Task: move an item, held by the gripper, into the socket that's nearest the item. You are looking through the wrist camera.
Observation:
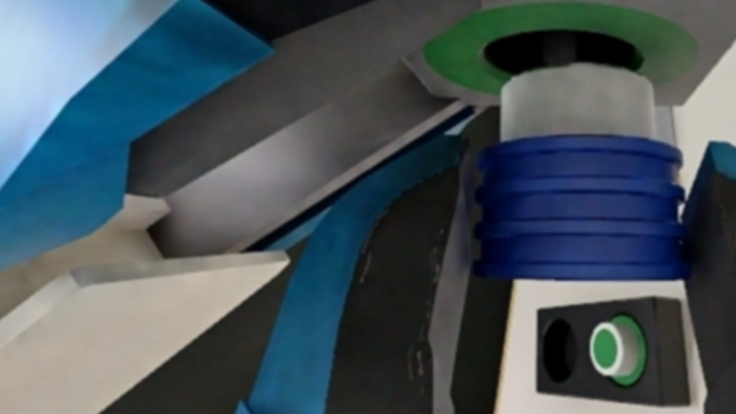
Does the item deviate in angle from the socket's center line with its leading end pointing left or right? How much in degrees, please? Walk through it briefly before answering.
Leading end at [575, 88]
30 mm back along its center line: [578, 230]
If it were straight, that would be at [577, 230]
The difference has a component of 1.3 px right
At about 4.99 px/mm, that's 1.3 / 4.99 = 0.3 mm
Its back end leans asin(0.3 / 30) = 1° that way, so its leading end points left
=> left, 1 deg

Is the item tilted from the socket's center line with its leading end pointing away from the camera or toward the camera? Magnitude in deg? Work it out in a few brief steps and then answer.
If it were straight, the item would be seen about 73° from end-on
It's seen about 72° from end-on
Its back end leans 73 - 72 = 1° toward the camera, so its leading end points away from the camera
=> away, 1 deg
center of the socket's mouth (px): [557, 62]
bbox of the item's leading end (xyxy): [501, 61, 652, 109]
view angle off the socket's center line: 70 deg
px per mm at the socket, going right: 4.6
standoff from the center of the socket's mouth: 5.8 mm
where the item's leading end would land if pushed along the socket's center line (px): [575, 63]
